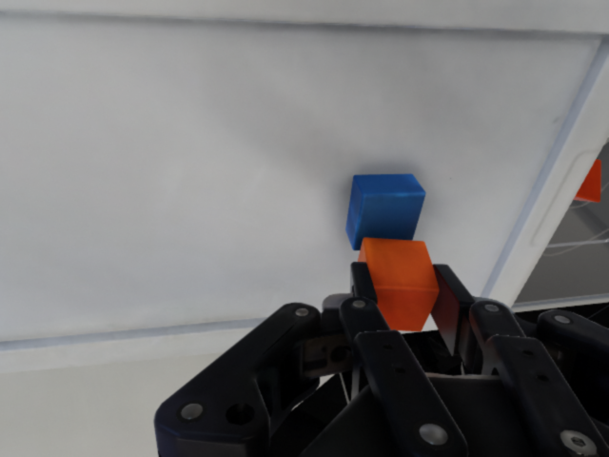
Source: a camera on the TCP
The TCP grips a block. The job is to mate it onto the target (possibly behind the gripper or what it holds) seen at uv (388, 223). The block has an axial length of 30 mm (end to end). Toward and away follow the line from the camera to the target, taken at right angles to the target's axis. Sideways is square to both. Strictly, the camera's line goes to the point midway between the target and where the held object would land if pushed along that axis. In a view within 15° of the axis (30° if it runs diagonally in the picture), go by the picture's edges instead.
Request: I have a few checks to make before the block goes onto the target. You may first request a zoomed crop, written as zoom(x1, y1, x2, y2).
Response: zoom(300, 150, 490, 340)
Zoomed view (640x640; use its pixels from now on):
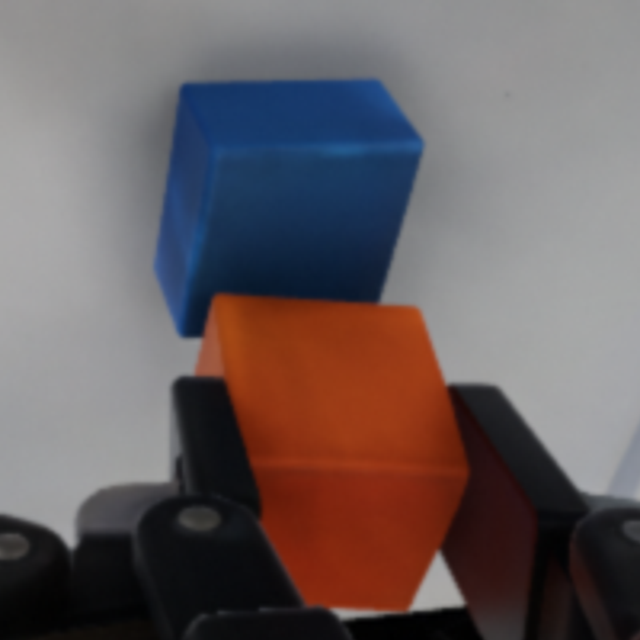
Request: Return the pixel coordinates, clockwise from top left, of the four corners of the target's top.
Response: (212, 149), (432, 140), (375, 331), (177, 344)
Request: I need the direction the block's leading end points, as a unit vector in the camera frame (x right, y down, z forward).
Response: [0.01, -0.66, 0.76]
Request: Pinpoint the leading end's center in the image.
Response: (293, 372)
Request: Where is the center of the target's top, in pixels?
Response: (299, 247)
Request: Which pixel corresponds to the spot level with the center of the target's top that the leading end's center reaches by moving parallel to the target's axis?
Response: (284, 352)
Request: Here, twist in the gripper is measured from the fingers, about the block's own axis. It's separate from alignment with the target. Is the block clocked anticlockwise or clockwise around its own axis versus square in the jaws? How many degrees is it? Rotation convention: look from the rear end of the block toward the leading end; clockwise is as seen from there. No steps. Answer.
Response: 5° clockwise
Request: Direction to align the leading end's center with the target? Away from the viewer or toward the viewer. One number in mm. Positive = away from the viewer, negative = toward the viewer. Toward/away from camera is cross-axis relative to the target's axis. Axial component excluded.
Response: -17.6
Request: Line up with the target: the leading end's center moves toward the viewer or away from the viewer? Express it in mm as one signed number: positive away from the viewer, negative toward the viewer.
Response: -17.6
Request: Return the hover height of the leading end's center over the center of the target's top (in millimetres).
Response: 4.3
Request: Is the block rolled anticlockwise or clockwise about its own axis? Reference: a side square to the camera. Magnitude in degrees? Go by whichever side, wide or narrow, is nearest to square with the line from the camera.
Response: 21° clockwise
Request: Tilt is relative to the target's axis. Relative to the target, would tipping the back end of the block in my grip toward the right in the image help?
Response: Yes
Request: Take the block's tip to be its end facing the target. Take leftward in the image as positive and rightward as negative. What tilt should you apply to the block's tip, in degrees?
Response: 9°
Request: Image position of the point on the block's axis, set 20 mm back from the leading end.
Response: (317, 481)
